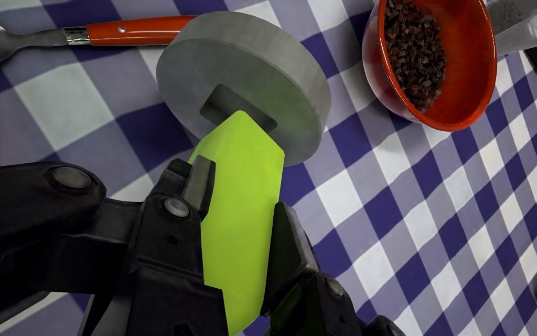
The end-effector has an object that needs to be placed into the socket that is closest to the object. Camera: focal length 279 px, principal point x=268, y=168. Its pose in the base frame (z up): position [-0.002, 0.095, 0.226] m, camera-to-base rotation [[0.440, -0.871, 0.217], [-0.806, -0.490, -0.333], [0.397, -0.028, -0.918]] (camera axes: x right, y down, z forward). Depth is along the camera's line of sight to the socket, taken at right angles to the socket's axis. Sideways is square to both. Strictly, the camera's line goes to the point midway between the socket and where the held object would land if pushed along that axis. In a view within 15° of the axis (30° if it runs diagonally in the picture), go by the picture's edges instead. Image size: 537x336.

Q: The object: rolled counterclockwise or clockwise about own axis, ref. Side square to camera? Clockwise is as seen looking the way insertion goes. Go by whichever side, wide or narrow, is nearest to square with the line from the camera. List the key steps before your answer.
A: Across its leading end, its midline runs from x=219, y=124 to x=263, y=166
Square to the camera, that would run from x=212, y=135 to x=271, y=157
So it's rolled about 29° clockwise
=> clockwise

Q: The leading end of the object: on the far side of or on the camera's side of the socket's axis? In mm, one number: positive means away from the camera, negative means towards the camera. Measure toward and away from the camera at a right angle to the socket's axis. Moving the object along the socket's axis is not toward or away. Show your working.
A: Leading end at x=242, y=146, socket at x=236, y=118
Gap along the axis ≈ 12.6 mm
Pushed straight in, it lands at x=251, y=128
Its miss has a component of 1.6 px away from the camera
Scale that way ≈ 1.04 px/mm
Offset = 1.6 / 1.04 = 1.5 mm
=> +1.5

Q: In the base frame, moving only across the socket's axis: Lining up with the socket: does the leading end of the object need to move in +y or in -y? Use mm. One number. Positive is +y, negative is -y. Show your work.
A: Move right ≈ -9.4 mm, along [0.03, -0.98, 0.20]
Move away from the camera ≈ -1.6 mm, along [-0.26, -0.20, -0.94]
y: -9.4 × -0.98 + -1.6 × -0.2 = 9.5 mm
=> +9.5

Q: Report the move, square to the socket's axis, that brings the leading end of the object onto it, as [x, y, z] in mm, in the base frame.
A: [0.2, 9.5, -0.4]

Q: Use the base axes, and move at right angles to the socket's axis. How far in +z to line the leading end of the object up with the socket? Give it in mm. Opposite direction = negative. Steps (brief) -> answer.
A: Move right ≈ -9.4 mm, along [0.03, -0.98, 0.20]
Move away from the camera ≈ -1.6 mm, along [-0.26, -0.20, -0.94]
z: -9.4 × 0.2 + -1.6 × -0.94 = -0.4 mm
=> -0.4

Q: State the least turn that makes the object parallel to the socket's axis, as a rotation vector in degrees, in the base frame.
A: [0, -25, 2]

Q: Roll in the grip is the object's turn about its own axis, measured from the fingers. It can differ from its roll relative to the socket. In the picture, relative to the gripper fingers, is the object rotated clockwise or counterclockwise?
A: It's rotated clockwise.

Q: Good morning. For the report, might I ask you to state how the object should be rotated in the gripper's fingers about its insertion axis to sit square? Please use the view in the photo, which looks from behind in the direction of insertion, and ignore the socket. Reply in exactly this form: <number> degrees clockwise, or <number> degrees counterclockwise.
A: 13 degrees counterclockwise

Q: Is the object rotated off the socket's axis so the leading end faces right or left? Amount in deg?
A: 3° left

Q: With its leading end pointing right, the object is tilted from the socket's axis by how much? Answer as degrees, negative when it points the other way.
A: -3

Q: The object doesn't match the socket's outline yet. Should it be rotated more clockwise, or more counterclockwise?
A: It should be rotated more counterclockwise.

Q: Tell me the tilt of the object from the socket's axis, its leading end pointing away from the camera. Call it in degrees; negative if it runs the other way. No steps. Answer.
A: +25

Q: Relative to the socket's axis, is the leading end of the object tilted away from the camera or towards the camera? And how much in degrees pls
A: 25° away
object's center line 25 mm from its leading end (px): x=231, y=178
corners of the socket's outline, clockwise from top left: x=219, y=80, x=280, y=124, x=249, y=147, x=197, y=113
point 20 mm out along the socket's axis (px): x=220, y=148
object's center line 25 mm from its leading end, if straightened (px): x=222, y=188
